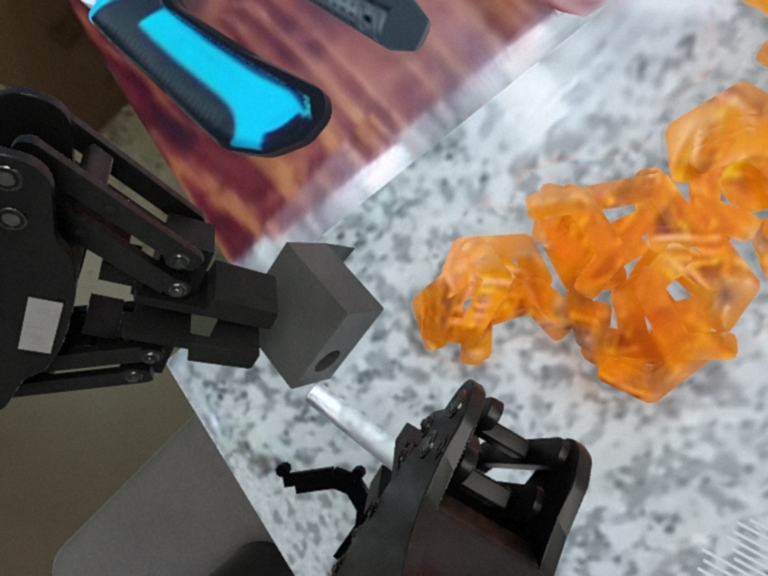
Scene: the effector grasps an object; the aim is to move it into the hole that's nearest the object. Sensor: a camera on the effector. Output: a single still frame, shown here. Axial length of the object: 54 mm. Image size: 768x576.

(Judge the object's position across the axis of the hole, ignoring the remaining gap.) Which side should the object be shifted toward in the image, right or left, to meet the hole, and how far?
Right, 10 mm
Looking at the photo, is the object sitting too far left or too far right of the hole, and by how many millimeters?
Too far left, 10 mm
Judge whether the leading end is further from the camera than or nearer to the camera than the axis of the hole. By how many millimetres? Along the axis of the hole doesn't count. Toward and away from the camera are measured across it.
1 mm further
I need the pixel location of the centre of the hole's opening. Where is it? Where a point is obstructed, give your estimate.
(327, 361)
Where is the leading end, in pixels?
(314, 392)
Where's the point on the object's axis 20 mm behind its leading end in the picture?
(362, 430)
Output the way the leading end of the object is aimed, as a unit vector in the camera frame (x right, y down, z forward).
[-0.78, -0.53, 0.32]
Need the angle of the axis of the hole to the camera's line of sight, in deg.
70
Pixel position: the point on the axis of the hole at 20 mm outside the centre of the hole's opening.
(364, 407)
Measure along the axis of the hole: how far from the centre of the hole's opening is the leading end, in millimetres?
5 mm
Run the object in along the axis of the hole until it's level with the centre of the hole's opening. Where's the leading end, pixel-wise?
(304, 380)
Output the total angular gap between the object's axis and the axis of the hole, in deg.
13
